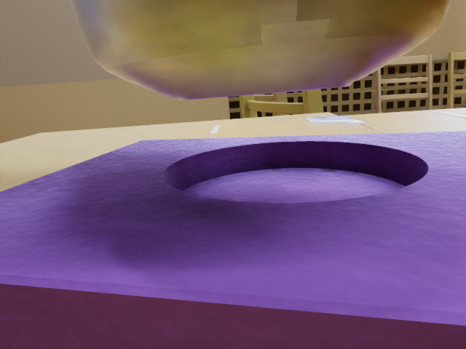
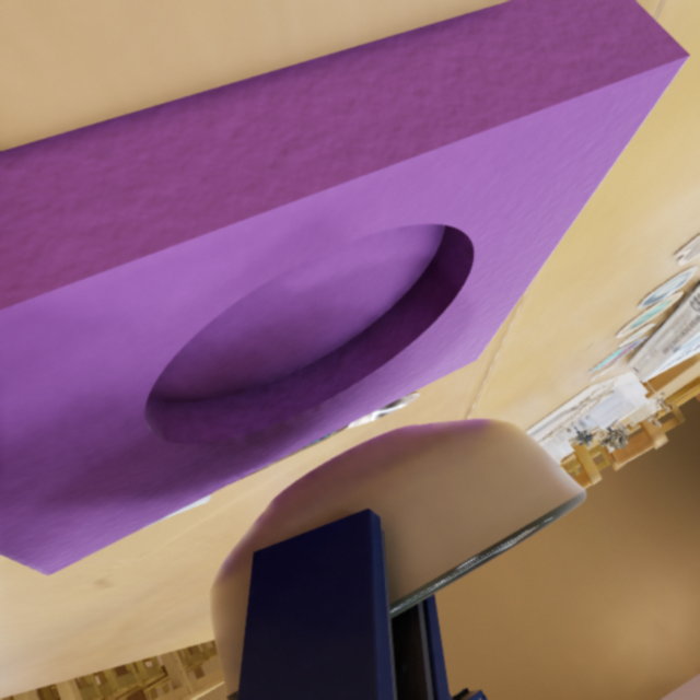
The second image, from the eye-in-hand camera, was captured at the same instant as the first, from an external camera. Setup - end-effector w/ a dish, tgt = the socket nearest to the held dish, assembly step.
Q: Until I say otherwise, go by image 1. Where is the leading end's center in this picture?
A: x=262, y=93
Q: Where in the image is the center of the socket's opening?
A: x=287, y=162
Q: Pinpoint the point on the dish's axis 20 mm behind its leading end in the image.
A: x=257, y=14
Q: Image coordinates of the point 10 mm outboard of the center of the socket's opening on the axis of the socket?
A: x=287, y=133
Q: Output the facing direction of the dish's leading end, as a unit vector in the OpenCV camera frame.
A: [0.09, 0.96, 0.25]
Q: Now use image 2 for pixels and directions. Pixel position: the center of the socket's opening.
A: x=320, y=347
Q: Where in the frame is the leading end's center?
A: x=346, y=471
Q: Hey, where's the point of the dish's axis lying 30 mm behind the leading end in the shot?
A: x=404, y=581
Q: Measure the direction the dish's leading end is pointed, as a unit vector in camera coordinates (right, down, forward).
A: [-0.47, -0.82, 0.33]
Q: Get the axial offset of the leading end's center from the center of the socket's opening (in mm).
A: 24.9 mm
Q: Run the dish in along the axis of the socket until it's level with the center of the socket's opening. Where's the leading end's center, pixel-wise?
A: x=300, y=390
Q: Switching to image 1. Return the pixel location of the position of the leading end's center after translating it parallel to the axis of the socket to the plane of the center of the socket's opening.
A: x=266, y=180
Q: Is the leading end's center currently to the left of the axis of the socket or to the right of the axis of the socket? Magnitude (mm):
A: left, 6.9 mm
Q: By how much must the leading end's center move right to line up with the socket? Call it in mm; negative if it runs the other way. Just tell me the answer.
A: +6.9
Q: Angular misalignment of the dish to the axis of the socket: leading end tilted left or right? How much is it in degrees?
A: right, 1°
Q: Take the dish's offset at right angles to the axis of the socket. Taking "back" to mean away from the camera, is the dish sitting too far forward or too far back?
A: too far forward
